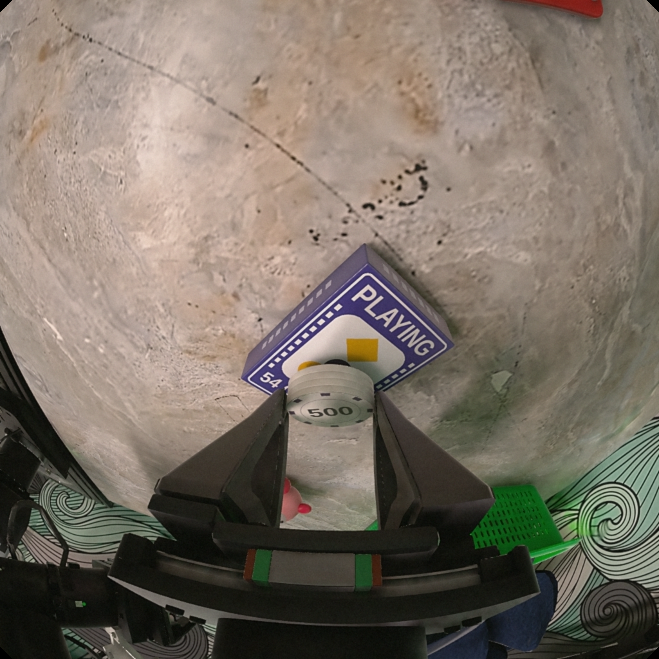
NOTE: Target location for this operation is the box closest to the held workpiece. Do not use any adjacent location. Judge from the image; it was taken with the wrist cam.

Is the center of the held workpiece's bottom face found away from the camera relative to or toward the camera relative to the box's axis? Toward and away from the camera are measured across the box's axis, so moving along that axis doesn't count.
Away
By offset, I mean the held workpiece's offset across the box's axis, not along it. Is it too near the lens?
No
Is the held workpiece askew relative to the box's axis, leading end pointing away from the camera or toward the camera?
Toward
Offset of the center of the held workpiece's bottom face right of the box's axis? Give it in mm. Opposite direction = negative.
-5
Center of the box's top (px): (342, 364)
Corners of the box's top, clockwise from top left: (239, 378), (368, 261), (456, 346), (326, 427)
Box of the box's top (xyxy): [239, 261, 456, 427]
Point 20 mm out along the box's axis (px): (342, 397)
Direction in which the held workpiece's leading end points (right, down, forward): [0.02, -0.78, 0.62]
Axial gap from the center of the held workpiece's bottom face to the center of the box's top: 7 mm
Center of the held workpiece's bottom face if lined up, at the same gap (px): (342, 376)
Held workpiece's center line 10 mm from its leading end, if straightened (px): (330, 403)
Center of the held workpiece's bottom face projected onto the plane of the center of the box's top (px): (331, 375)
